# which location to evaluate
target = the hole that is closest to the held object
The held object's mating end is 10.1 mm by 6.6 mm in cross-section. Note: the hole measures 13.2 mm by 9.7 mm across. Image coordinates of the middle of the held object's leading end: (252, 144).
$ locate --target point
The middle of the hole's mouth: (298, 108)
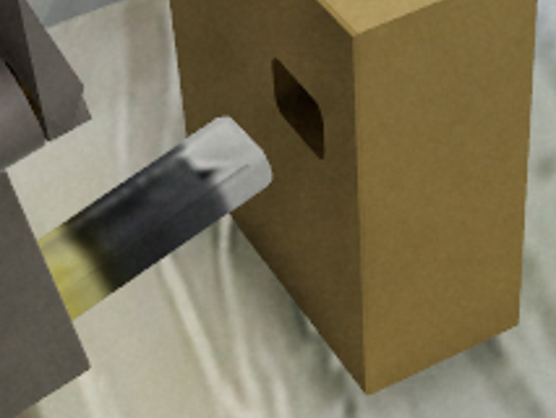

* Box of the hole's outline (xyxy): [271, 51, 325, 166]
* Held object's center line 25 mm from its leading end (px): (86, 258)
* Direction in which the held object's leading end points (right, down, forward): [0.82, -0.55, 0.16]
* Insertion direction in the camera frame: [0.89, -0.36, 0.28]
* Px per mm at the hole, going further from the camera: 2.6
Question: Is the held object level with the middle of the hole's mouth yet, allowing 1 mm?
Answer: No
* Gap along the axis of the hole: 8.5 mm
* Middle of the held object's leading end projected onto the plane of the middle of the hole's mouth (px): (311, 120)
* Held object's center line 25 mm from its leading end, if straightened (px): (70, 220)
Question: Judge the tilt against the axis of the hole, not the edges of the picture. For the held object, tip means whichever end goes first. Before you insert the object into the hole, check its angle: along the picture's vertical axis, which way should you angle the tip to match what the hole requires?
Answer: Down
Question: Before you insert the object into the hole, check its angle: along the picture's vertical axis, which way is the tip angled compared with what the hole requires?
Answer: Up
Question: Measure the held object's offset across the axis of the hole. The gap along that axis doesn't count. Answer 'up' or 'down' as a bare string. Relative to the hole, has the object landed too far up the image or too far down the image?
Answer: down
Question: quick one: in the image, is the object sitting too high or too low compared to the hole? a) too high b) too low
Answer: b
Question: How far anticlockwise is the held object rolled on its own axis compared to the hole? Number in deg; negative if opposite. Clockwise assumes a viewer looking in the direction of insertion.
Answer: -1
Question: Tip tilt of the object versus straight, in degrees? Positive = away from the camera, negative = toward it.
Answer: -7°
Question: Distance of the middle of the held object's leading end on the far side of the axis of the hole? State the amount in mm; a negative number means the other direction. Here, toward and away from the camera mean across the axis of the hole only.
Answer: -2.9
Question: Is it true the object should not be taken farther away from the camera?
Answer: No
